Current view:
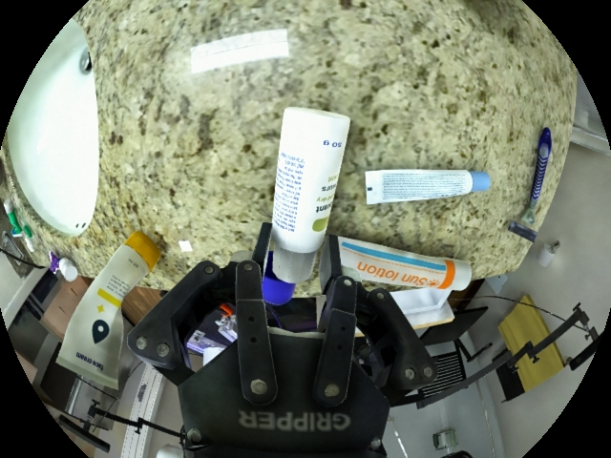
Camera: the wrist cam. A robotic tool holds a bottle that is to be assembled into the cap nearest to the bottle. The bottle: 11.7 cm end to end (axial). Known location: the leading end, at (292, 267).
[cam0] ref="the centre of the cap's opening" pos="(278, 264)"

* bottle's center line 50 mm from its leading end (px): (300, 215)
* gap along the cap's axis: 7.2 mm
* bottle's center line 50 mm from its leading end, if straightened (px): (301, 214)
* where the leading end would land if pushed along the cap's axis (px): (291, 273)
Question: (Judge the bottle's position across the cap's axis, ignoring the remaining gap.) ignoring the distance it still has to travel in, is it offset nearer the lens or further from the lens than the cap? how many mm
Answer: nearer the lens, 8.4 mm
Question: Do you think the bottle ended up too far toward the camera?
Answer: Yes
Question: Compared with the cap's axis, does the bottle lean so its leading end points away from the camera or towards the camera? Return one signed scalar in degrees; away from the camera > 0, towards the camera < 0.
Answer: 1
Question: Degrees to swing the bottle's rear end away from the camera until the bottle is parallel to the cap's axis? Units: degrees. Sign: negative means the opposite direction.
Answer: 1
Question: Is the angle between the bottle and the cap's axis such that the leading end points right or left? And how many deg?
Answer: right, 1°
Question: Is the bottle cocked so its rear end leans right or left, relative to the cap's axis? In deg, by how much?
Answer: left, 1°
